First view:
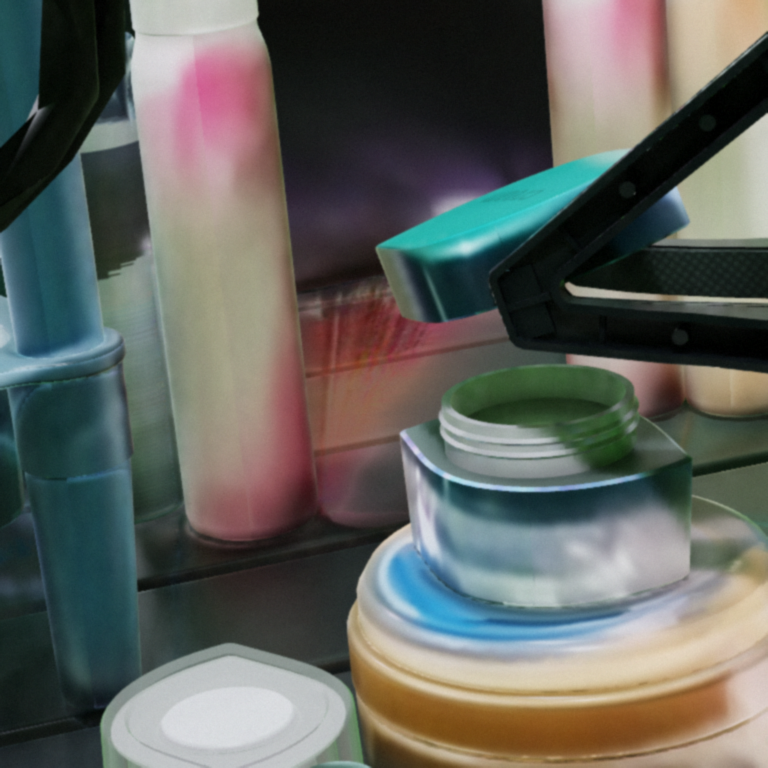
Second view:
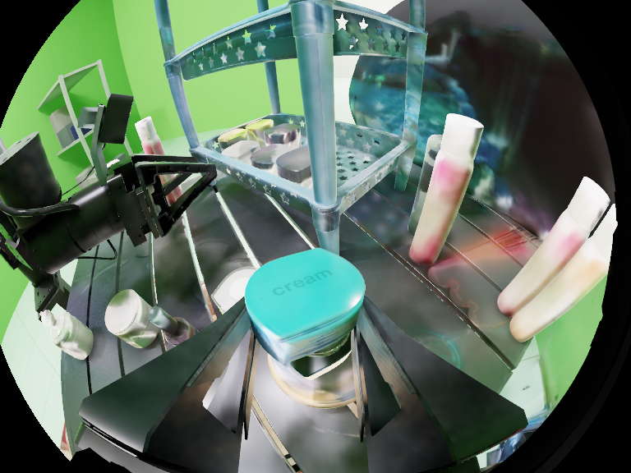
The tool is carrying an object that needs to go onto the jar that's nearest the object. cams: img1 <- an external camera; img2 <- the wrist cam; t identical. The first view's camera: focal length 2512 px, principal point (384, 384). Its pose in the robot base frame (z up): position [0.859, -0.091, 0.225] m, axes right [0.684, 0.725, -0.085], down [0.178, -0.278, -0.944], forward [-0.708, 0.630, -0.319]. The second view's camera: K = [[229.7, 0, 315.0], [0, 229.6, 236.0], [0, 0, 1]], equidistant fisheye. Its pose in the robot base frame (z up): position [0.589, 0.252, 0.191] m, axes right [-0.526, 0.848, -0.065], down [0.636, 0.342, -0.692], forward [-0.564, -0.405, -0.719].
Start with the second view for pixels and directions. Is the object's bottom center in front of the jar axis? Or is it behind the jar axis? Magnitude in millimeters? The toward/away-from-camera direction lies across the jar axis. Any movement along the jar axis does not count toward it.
2.5 mm in front
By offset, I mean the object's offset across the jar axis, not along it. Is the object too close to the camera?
Yes.
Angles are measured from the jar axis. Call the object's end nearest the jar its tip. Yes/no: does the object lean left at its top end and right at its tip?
no
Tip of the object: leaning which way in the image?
Left
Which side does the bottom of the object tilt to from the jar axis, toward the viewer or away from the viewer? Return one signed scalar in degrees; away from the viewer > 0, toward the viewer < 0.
-18
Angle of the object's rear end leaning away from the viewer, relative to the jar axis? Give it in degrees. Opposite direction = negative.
18
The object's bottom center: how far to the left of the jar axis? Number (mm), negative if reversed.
4.2
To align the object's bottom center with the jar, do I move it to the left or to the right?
Right
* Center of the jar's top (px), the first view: (537, 395)
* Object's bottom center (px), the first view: (542, 273)
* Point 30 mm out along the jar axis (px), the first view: (526, 238)
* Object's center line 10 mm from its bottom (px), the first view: (521, 221)
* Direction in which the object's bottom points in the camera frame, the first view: [0.38, 0.91, 0.15]
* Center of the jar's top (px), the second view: (316, 322)
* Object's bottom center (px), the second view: (305, 307)
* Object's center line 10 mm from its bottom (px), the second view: (304, 291)
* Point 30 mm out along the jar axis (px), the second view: (312, 295)
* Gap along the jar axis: 24.6 mm
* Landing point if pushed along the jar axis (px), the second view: (310, 327)
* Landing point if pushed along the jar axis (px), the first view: (550, 402)
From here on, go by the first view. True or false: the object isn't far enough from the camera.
True
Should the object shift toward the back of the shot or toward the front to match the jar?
Toward the back
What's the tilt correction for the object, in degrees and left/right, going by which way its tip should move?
18° left
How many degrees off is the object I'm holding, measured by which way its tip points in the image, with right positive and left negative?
18°
